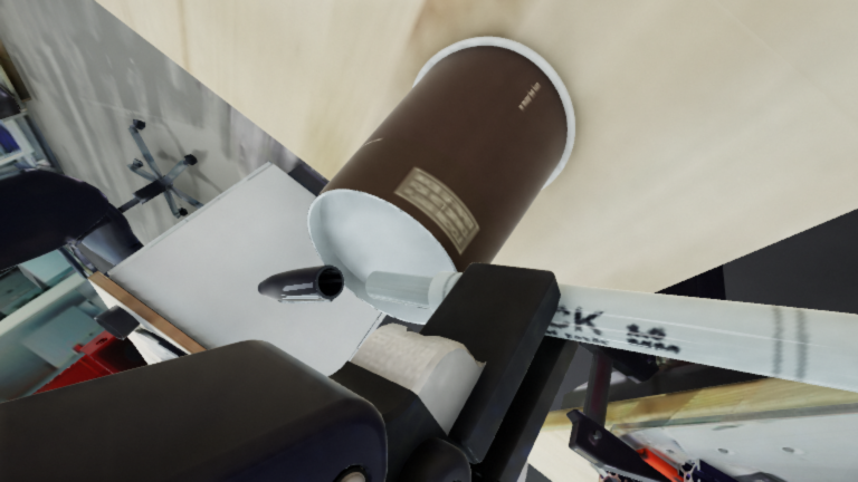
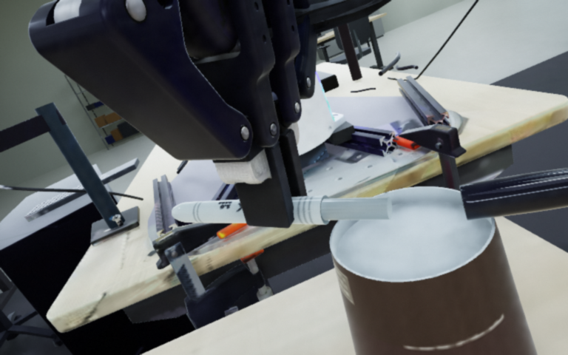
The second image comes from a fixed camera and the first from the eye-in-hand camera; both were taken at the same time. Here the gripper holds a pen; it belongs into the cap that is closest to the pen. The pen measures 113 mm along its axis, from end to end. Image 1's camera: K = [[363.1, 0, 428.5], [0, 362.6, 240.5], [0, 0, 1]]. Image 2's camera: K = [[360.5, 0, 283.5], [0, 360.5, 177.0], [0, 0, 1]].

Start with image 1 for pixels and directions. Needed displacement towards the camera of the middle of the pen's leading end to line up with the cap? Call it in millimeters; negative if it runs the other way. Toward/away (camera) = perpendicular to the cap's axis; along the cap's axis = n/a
-0.6
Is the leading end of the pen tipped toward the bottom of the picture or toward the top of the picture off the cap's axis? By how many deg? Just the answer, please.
up, 8.4 deg
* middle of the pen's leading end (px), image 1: (376, 284)
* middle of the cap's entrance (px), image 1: (330, 282)
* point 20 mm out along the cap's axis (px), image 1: (366, 278)
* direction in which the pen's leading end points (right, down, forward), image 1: [-0.77, -0.02, 0.64]
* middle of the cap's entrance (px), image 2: (462, 202)
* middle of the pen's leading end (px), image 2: (389, 208)
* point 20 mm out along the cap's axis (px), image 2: (405, 211)
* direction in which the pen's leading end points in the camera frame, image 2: [0.88, -0.06, -0.47]
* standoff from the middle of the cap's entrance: 25.5 mm
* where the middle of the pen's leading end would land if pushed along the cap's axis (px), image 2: (461, 196)
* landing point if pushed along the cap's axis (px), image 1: (329, 287)
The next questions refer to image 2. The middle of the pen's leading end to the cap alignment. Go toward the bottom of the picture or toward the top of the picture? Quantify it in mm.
down, 2.2 mm
